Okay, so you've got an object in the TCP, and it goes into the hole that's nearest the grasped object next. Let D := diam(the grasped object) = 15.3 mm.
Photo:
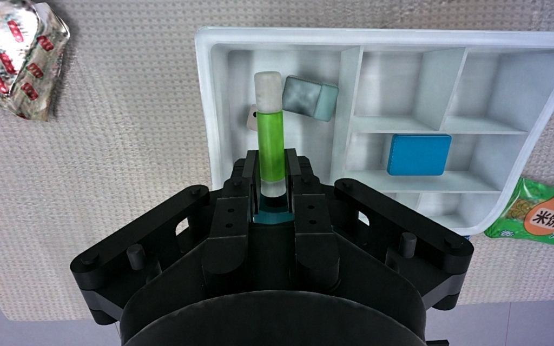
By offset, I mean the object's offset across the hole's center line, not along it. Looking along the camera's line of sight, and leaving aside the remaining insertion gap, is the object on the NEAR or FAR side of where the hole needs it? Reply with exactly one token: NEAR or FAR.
FAR
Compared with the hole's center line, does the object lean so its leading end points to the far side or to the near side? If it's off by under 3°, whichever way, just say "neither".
neither
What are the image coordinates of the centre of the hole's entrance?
[276, 200]
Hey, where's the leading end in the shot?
[273, 191]
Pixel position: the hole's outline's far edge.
[276, 193]
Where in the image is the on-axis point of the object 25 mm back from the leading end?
[271, 153]
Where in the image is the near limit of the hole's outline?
[277, 207]
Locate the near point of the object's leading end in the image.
[273, 197]
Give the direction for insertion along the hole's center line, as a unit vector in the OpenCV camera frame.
[0.04, 0.92, 0.40]
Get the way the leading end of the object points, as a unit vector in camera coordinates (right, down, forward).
[0.04, 0.91, 0.41]
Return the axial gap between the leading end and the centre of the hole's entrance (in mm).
4
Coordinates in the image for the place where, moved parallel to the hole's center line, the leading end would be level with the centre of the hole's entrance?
[273, 197]
